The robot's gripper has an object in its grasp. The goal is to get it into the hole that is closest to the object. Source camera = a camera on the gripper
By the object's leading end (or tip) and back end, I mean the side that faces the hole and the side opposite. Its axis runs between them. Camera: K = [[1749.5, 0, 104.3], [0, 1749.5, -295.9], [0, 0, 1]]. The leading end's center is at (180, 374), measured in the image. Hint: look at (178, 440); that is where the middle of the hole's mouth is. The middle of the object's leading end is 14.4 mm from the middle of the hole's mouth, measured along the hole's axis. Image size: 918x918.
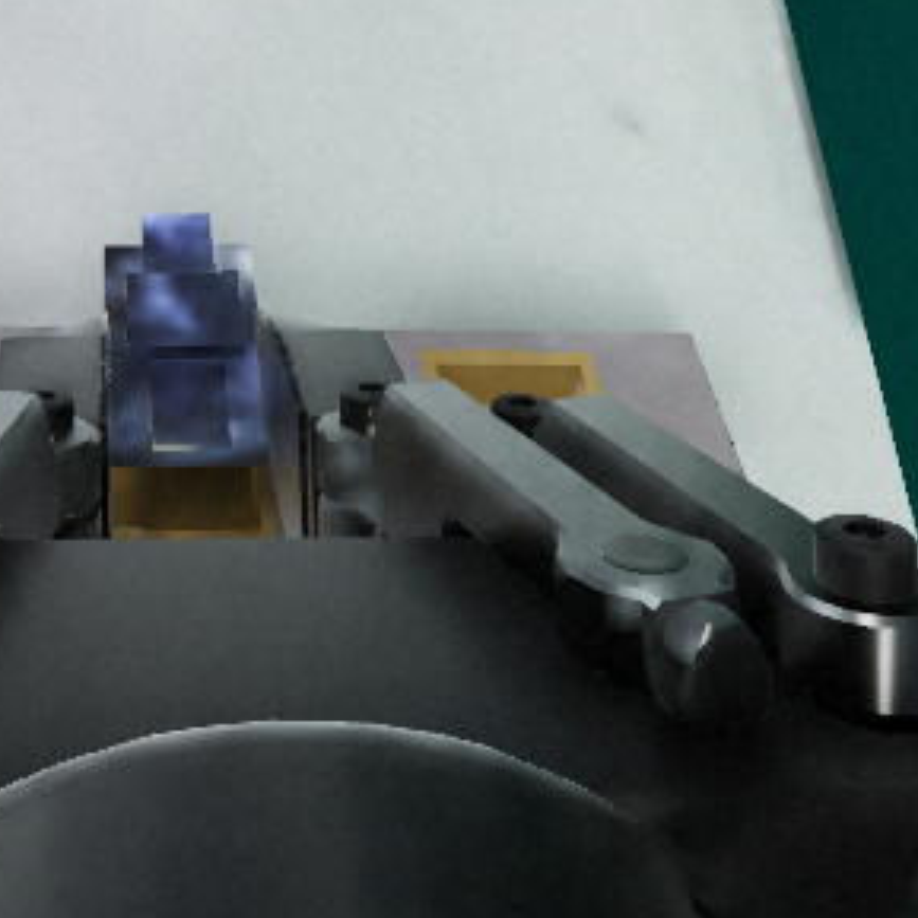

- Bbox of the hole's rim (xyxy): [101, 360, 261, 530]
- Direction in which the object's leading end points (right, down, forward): [-0.01, 0.85, 0.53]
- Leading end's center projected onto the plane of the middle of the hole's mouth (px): (177, 455)

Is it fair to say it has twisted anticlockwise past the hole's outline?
Yes

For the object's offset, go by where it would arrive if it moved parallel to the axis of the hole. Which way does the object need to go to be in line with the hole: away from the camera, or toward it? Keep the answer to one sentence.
It needs to go away from the camera.

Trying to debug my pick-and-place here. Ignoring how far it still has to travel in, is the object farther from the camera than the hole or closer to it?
Closer

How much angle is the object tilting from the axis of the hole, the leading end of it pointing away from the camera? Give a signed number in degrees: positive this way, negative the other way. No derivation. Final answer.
6

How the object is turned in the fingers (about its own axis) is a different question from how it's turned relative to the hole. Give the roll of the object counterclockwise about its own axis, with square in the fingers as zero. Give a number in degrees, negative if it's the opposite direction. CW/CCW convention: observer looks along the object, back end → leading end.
1
